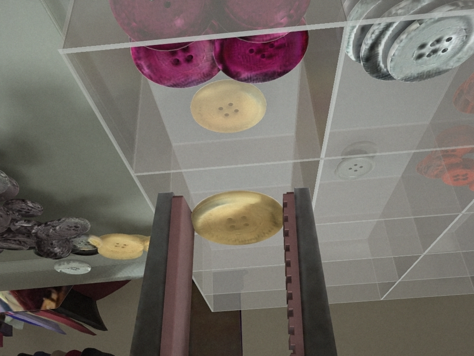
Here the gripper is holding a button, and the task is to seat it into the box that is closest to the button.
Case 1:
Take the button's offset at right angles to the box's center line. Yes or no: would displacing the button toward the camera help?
No
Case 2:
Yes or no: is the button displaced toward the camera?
Yes
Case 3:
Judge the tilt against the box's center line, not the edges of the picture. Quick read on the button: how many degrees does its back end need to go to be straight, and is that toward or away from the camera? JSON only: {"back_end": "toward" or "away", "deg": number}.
{"back_end": "away", "deg": 6}
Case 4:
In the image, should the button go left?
Yes
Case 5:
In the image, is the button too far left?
No
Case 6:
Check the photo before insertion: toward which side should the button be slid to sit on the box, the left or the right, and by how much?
The left, 1.2 mm
